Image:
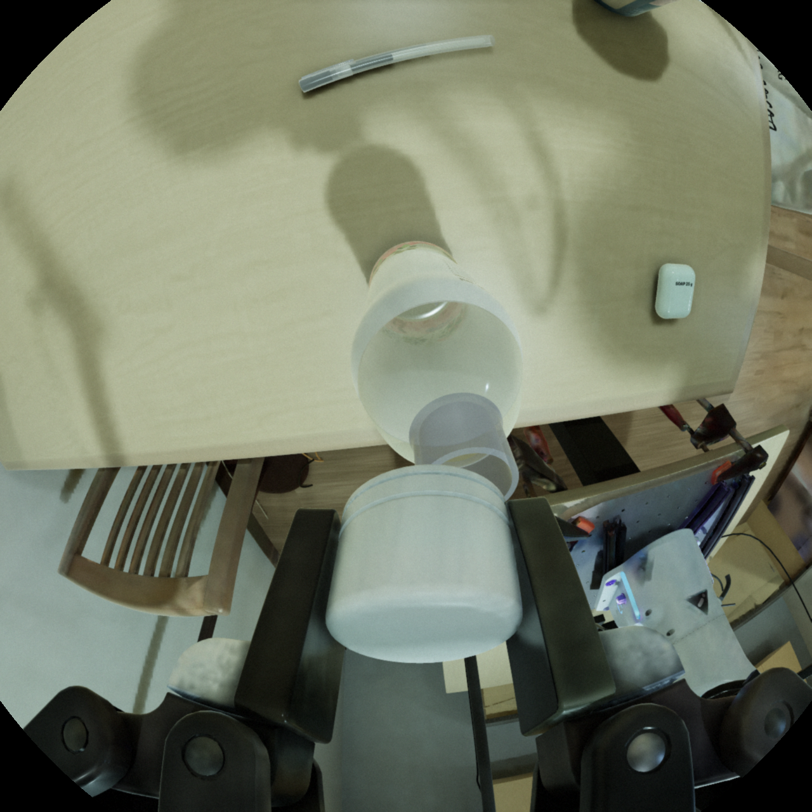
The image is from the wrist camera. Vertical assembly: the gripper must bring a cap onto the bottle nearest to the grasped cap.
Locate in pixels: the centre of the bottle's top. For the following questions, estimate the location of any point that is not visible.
(468, 487)
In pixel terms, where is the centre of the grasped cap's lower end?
(425, 523)
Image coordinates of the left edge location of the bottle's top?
(416, 496)
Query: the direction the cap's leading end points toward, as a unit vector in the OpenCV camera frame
[0.02, -0.51, 0.86]
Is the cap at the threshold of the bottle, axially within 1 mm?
No
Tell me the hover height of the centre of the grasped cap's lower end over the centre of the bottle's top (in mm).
14.7
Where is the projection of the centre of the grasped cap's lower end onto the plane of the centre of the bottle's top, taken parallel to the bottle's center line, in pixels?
(419, 470)
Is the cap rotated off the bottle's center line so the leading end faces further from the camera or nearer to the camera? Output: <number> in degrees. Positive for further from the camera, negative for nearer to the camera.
3
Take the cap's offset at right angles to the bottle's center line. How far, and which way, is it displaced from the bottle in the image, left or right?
10.3 mm left
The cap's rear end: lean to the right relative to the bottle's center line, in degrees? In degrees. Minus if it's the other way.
-3
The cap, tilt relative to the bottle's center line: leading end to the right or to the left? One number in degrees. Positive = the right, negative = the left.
3
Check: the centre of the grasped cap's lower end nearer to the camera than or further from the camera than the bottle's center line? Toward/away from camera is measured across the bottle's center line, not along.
Nearer
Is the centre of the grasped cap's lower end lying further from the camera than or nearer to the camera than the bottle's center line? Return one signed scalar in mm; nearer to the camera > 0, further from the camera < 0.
8.4
